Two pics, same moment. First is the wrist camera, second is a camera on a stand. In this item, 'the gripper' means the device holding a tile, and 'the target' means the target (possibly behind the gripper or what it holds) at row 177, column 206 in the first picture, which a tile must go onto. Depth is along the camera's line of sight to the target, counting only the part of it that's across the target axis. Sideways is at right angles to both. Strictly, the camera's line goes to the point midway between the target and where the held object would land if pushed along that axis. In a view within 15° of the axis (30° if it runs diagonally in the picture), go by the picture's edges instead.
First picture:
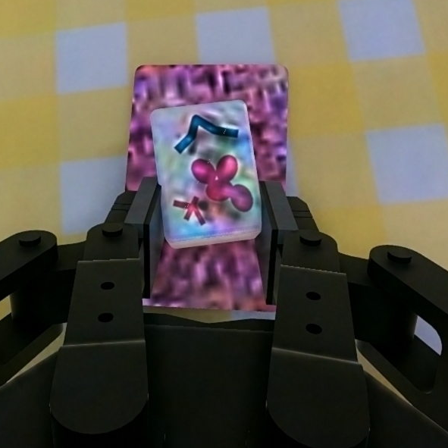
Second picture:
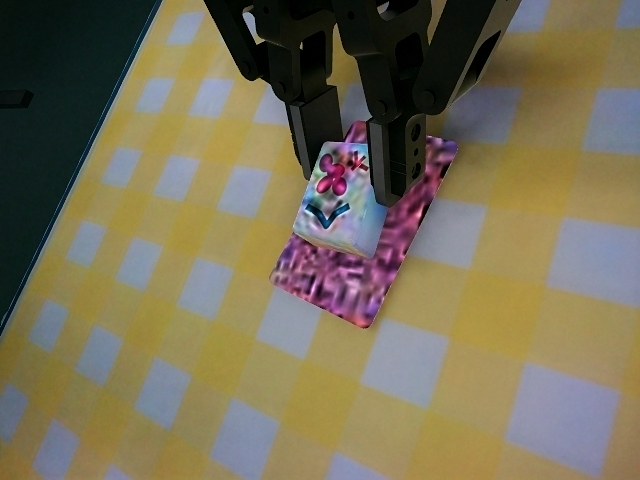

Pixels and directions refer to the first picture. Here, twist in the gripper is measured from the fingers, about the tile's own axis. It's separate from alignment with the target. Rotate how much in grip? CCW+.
-9°
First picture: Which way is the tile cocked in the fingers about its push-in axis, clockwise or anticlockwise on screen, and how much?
anticlockwise, 9°
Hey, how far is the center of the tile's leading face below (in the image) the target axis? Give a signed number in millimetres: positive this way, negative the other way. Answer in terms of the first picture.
2.4
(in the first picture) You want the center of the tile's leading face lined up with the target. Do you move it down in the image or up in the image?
up
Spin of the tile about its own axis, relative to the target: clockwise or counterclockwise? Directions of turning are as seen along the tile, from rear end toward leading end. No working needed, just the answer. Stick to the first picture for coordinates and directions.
counterclockwise
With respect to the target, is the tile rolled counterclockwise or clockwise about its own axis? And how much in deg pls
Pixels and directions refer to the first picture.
counterclockwise, 9°
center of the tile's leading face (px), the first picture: (205, 182)
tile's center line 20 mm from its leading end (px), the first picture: (205, 167)
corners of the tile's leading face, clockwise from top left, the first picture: (155, 129), (241, 119), (259, 239), (167, 249)
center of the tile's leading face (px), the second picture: (357, 208)
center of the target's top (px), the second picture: (358, 215)
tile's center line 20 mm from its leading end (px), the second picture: (337, 189)
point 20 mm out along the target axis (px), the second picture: (338, 197)
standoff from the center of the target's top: 3.5 mm
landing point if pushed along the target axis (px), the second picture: (360, 211)
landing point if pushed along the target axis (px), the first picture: (205, 184)
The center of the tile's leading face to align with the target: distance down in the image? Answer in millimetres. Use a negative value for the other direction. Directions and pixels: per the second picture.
2.3
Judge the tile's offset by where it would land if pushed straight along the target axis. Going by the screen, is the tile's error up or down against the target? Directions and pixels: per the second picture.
The error is up on the screen.
